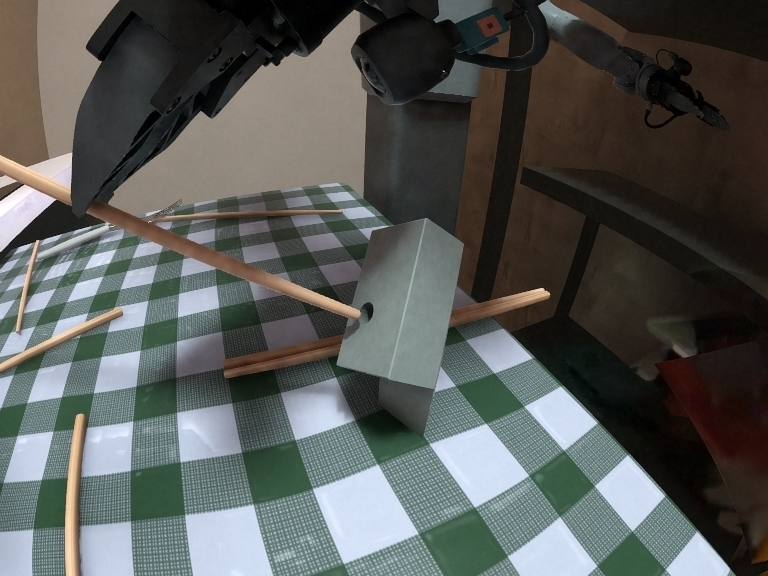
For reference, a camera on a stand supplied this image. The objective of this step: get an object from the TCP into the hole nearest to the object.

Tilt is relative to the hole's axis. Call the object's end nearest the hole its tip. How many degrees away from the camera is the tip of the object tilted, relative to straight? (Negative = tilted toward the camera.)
-15°

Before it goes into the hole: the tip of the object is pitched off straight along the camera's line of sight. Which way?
Toward the lens

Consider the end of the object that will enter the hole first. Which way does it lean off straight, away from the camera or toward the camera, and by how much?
Toward the camera, 15°

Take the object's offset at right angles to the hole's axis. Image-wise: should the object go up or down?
Up

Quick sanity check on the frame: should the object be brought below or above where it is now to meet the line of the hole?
Above
